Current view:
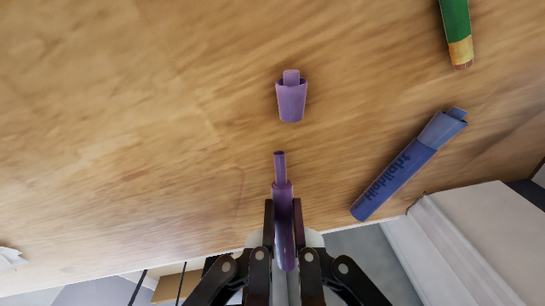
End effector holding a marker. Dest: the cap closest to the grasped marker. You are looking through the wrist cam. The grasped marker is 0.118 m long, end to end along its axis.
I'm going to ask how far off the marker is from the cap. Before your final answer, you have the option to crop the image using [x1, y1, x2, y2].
[220, 80, 340, 200]
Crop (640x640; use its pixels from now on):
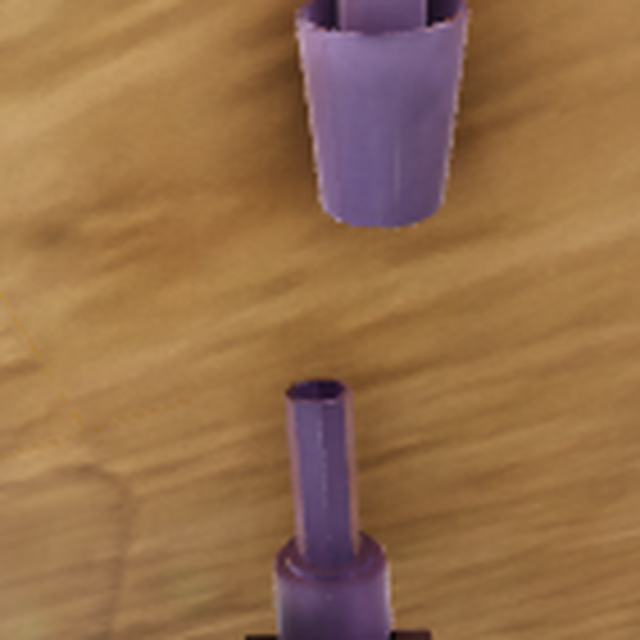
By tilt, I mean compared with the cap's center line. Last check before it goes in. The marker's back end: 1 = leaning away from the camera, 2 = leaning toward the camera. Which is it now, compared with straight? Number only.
2
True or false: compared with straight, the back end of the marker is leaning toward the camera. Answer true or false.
true
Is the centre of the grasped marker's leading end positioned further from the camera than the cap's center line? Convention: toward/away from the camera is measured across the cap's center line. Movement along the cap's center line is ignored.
no
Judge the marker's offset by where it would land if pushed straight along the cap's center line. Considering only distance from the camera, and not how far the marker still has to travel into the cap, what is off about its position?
It is too close to the camera
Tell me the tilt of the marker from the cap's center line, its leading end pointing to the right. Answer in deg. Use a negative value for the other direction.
-1
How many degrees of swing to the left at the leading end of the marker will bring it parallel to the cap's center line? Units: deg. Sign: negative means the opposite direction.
-1
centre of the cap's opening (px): (382, 200)
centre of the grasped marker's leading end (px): (318, 390)
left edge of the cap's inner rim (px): (327, 202)
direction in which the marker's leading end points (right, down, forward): [-0.08, -0.91, -0.41]
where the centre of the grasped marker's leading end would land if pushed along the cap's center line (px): (309, 224)
